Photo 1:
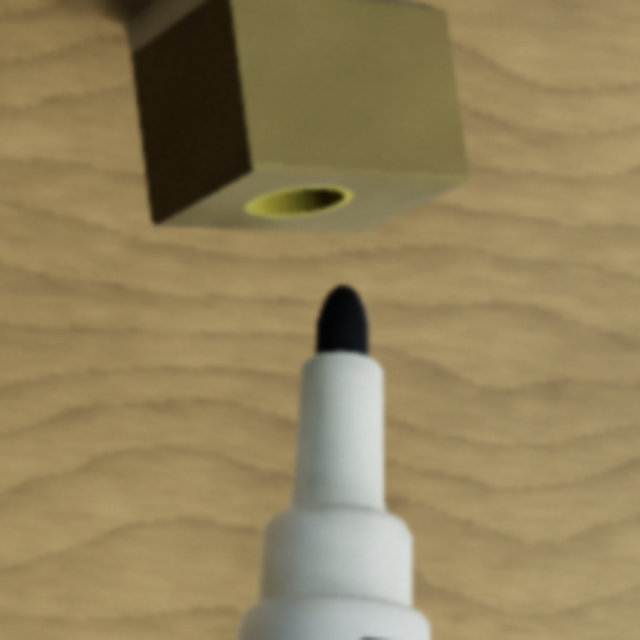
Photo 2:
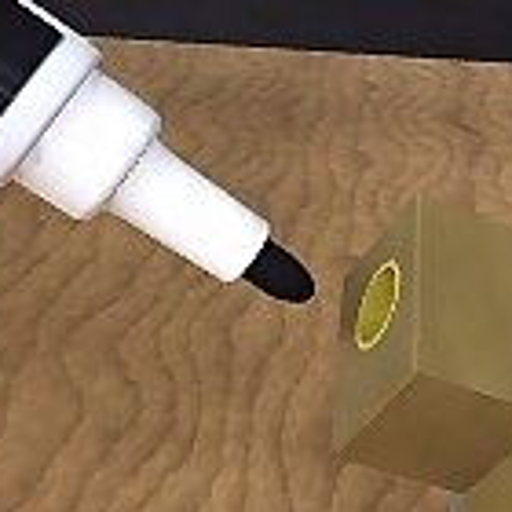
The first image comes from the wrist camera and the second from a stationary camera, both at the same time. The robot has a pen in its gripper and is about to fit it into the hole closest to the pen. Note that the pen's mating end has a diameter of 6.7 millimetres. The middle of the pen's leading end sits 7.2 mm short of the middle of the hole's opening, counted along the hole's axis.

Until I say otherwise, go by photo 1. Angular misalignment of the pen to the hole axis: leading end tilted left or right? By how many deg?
9° right

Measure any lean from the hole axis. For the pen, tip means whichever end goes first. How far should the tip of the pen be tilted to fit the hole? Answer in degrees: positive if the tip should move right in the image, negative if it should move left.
-9°

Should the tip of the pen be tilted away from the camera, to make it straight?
No

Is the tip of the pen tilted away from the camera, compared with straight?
Yes

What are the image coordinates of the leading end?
[343, 286]

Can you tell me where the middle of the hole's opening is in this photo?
[299, 202]

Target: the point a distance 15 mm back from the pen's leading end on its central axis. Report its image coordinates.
[338, 461]

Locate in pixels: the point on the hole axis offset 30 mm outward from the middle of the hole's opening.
[347, 570]

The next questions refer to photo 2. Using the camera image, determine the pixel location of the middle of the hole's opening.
[377, 304]

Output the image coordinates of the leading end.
[312, 296]

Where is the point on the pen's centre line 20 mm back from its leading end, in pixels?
[127, 171]

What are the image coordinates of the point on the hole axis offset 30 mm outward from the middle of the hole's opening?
[69, 200]

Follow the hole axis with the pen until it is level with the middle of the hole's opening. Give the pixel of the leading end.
[382, 319]

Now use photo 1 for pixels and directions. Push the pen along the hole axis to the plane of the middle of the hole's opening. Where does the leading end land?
[332, 199]
